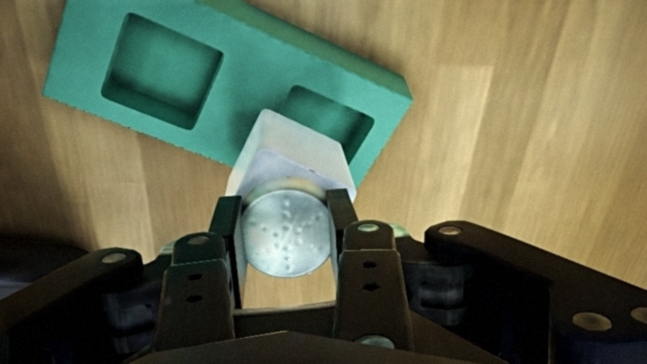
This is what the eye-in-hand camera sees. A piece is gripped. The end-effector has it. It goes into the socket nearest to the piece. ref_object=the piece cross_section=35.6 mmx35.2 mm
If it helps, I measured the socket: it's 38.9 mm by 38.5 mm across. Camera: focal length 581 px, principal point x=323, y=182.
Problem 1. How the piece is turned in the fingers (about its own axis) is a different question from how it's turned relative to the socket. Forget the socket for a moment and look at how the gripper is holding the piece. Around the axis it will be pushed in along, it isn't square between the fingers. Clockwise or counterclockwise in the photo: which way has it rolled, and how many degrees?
clockwise, 30 degrees
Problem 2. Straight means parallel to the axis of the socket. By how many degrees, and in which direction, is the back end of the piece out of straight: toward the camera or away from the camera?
13°, toward the camera
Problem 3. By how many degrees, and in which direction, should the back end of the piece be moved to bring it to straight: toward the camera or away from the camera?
13°, away from the camera
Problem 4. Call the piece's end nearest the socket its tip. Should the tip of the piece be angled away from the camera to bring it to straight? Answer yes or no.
no
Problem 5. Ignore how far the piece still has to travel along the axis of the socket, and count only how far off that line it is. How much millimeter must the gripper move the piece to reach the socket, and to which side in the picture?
13.2 mm to the right
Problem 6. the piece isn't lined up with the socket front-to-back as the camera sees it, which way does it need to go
forward, toward the camera
